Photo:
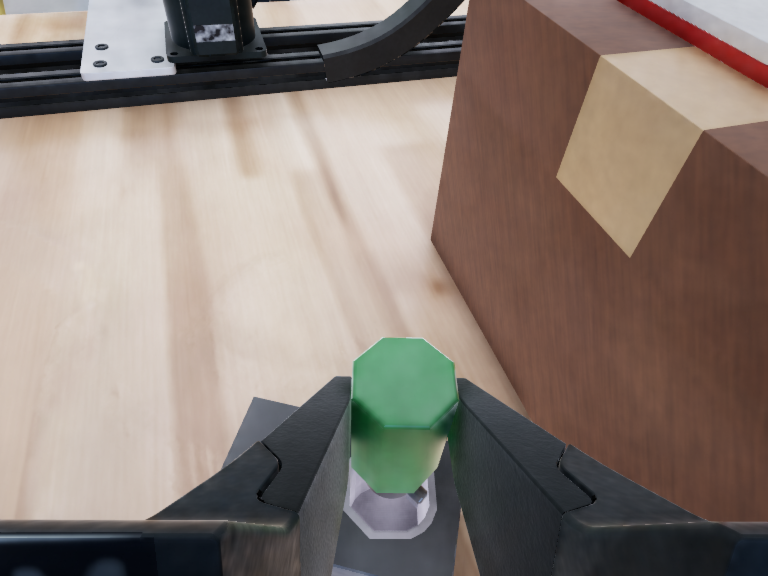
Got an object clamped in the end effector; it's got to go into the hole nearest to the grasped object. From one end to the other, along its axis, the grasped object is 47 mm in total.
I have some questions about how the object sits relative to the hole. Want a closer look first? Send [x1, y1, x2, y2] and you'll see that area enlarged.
[260, 306, 530, 576]
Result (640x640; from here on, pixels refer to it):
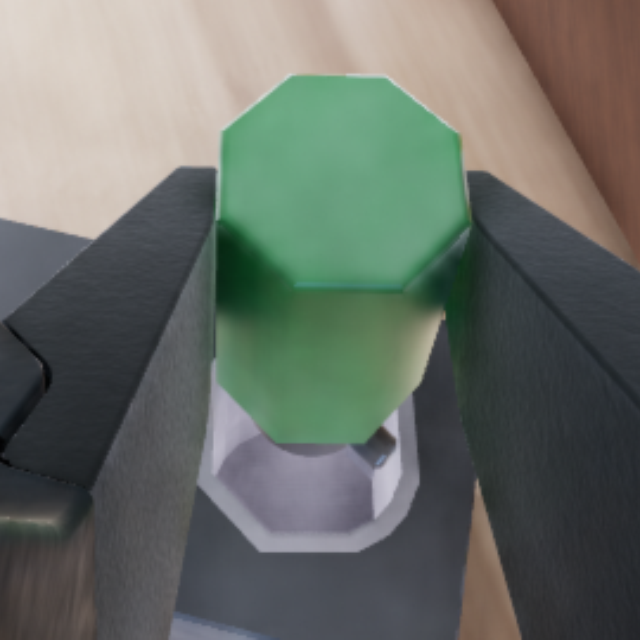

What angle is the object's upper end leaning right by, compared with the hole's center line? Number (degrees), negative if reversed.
0

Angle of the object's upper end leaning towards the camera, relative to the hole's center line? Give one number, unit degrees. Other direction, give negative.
1

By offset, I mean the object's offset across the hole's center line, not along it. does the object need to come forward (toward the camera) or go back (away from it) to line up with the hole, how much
forward, 1 mm

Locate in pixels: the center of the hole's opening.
(306,434)

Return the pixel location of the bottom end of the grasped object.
(309,397)

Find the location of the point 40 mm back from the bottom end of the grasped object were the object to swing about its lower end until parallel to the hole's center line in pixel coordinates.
(338,206)

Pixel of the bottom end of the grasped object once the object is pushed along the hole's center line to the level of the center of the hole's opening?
(305,420)
